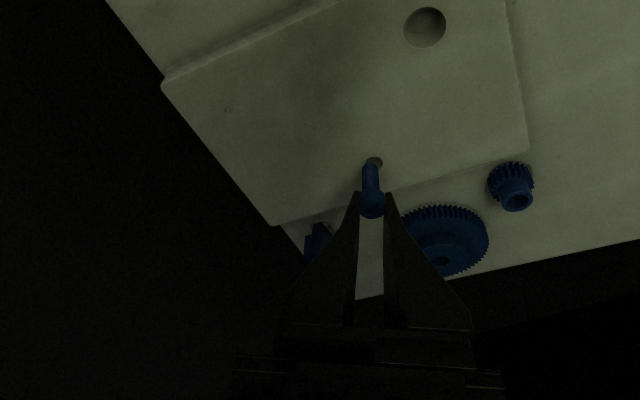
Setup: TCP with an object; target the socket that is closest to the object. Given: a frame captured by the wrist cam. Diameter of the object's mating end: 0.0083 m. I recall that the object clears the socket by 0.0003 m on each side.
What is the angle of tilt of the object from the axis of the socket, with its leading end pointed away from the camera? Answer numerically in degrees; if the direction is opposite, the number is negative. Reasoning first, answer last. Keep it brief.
If it were straight, the object would be seen about 40° from end-on
It's seen about 41° from end-on
Its rear end leans 41 - 40 = 1° away from the camera, so its leading end points towards the camera
Answer: -1
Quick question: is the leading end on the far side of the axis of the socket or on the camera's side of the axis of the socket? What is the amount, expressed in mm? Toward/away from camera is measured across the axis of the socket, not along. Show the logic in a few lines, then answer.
Leading end at (370, 169), socket at (374, 163)
Gap along the axis ≈ 10.1 mm
Pushed straight in, it lands at (369, 156)
Its miss has a component of 7.6 px towards the camera
Scale that way ≈ 1.5 px/mm
Offset = 7.6 / 1.5 = 5.1 mm
Answer: 5.1 mm to the camera's side
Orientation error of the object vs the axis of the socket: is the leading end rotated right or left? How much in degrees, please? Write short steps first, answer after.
Leading end at (370, 169)
20 mm back along its center line: (371, 197)
If it were straight, that would be at (371, 197)
The difference has a component of 0.0 px right
At about 2.17 px/mm, that's 0.0 / 2.17 = 0.0 mm
Its rear end leans asin(0.0 / 20) = 0° that way
Answer: 0 degrees
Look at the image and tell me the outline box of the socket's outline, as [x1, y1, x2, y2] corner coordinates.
[365, 157, 382, 170]
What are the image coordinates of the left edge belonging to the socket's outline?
(365, 164)
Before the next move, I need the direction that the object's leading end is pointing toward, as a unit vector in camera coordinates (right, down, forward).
[0.05, -0.71, 0.71]
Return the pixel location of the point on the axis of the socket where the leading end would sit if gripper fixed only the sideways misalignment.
(374, 176)
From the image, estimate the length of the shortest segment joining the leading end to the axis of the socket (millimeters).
5.5
